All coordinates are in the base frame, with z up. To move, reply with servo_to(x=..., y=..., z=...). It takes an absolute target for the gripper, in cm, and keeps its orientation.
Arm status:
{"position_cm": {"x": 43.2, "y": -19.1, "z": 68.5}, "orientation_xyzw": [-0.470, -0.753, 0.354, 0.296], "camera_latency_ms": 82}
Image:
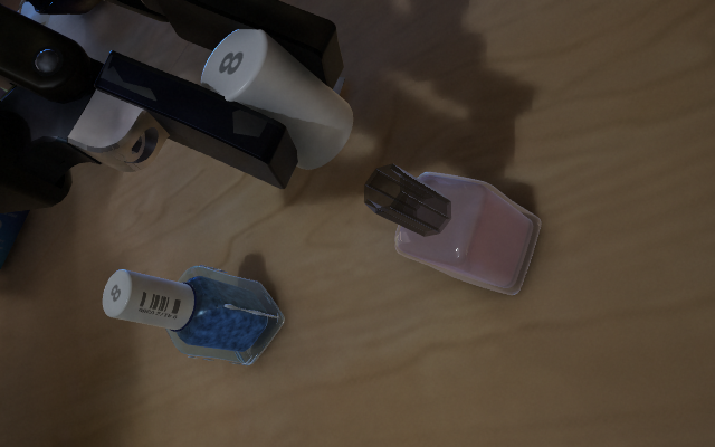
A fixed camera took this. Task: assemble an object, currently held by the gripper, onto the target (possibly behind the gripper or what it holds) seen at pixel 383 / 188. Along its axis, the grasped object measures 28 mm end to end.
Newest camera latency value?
82 ms

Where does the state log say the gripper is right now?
{"x": 43.2, "y": -19.1, "z": 68.5}

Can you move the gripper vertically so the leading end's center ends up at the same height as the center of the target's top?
servo_to(x=43.2, y=-19.1, z=65.5)

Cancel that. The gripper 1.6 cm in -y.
servo_to(x=43.2, y=-20.7, z=68.5)
